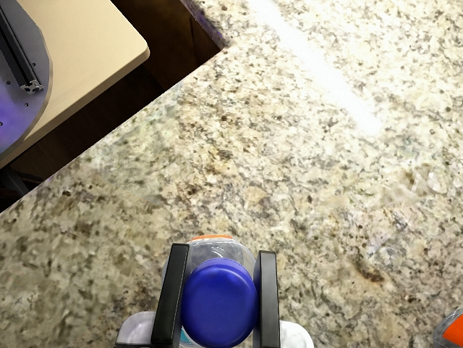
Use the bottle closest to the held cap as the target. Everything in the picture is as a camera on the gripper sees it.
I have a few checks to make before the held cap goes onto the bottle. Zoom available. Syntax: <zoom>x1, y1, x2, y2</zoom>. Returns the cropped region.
<zoom>120, 158, 310, 348</zoom>
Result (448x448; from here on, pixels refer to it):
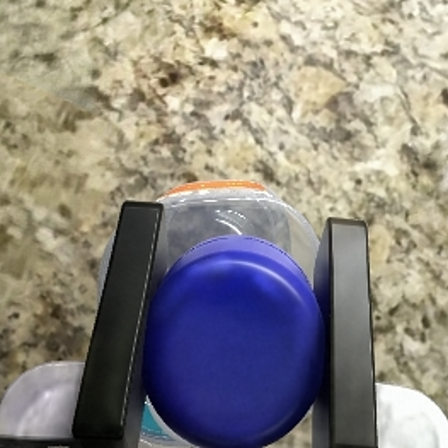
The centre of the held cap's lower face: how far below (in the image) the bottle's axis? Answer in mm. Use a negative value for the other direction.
-12.3
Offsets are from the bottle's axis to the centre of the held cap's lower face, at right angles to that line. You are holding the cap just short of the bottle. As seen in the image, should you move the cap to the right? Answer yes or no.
No
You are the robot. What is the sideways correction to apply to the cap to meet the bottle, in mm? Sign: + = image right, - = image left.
-5.1 mm
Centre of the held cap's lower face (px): (235, 320)
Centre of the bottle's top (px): (208, 378)
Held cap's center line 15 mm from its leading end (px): (233, 342)
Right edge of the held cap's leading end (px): (317, 319)
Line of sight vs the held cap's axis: 13°
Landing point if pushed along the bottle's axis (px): (234, 311)
